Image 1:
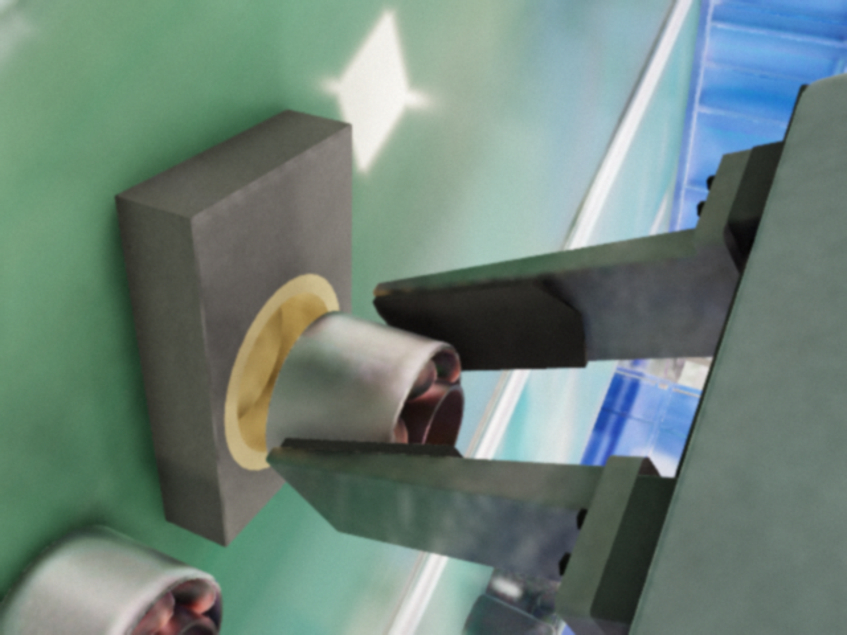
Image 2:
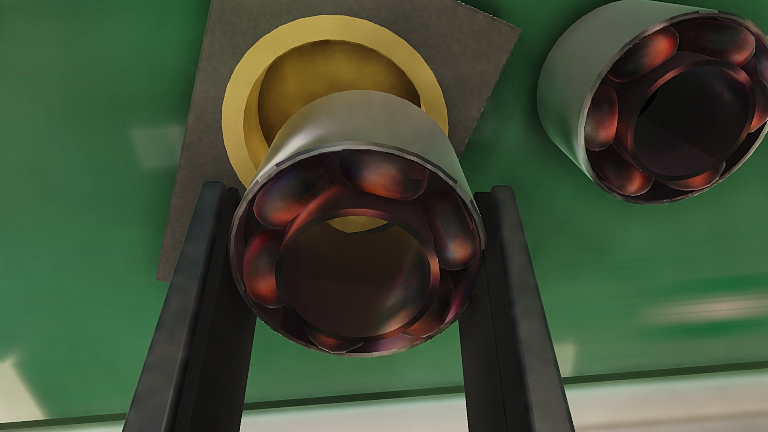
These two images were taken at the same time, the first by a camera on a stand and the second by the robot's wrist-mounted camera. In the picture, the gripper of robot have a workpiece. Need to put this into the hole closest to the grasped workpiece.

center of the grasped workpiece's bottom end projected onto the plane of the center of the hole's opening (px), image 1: (268,376)
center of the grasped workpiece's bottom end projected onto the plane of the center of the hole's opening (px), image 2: (363,163)
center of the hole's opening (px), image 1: (287,372)
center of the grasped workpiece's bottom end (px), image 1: (314,393)
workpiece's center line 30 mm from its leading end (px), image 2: (358,257)
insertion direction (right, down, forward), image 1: [-0.90, -0.28, 0.35]
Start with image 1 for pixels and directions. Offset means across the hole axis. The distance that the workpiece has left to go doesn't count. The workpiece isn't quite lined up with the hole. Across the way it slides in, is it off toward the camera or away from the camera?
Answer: toward
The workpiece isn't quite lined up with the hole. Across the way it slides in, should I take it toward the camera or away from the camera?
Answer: away
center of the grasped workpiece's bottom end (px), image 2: (362,186)
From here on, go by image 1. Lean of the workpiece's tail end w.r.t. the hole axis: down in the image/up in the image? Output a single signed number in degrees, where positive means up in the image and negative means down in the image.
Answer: 0.6
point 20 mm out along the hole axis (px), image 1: (350,394)
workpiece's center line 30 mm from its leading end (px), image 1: (416,428)
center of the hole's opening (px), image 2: (336,136)
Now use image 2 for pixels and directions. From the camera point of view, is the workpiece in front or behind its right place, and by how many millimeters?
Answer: Behind, 6.3 mm
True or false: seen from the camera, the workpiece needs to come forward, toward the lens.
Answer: True
